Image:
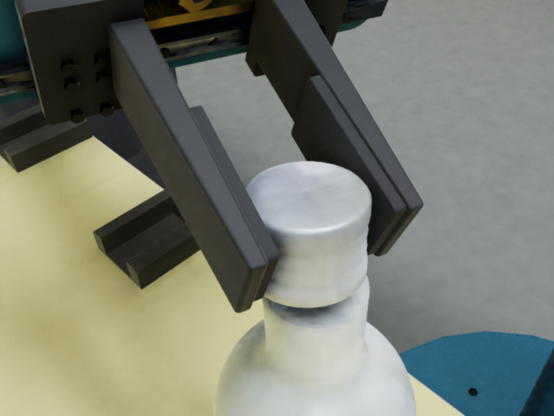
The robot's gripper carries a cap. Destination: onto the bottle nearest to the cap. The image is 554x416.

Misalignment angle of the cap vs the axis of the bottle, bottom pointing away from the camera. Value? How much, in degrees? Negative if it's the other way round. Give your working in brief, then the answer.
If it were straight, the cap would be seen about 41° from end-on
It's seen about 50° from end-on
Its top leans 50 - 41 = 9° farther from the camera, so its bottom points closer to the camera
Final answer: -9

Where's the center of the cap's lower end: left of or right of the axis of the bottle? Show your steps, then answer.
Bottom at (306, 269), bottle at (315, 285)
Gap along the axis ≈ 6.6 mm
Pushed straight on, it lands at (306, 286)
Its miss has a component of 8.5 px left
Scale that way ≈ 3.99 px/mm
Offset = 8.5 / 3.99 = 2.1 mm
Final answer: left

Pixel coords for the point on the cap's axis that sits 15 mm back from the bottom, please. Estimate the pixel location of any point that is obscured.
(306, 218)

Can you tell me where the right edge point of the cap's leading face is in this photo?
(366, 269)

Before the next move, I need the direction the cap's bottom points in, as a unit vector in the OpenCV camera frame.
[0.04, 0.83, 0.56]

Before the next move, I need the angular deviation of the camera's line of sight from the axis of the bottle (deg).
40

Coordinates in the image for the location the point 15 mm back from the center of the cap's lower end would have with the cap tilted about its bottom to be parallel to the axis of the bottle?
(306, 224)
